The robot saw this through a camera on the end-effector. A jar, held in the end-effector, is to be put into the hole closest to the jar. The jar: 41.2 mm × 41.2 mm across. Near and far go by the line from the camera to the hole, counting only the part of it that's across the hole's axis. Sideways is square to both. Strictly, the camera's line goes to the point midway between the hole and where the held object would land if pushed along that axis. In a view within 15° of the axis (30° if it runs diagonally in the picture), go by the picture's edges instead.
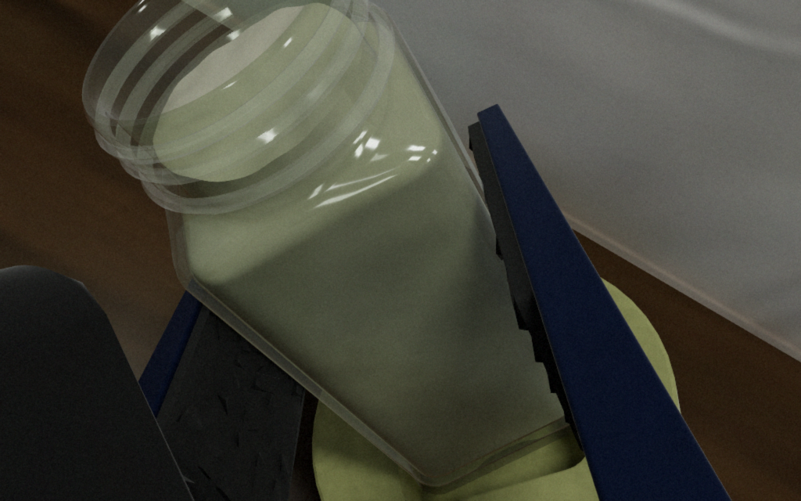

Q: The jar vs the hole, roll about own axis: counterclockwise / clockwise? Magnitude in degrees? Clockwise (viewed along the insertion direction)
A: Counterclockwise, 8°

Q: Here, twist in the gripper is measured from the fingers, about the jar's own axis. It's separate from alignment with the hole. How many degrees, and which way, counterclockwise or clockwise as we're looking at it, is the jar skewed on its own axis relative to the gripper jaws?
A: 7 degrees counterclockwise

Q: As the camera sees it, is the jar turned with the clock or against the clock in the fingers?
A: against

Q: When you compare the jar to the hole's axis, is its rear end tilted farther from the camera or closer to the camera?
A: Closer

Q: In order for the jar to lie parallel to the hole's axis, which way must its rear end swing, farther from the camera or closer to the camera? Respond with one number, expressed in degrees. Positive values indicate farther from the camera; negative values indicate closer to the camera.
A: 2

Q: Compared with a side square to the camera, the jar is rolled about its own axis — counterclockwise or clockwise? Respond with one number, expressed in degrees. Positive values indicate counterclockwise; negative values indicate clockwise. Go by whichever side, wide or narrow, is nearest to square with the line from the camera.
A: -13
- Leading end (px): [478, 378]
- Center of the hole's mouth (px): [478, 400]
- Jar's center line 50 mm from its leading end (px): [380, 251]
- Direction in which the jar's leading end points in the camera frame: [0.41, 0.56, 0.72]
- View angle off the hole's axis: 32°
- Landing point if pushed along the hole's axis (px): [486, 393]
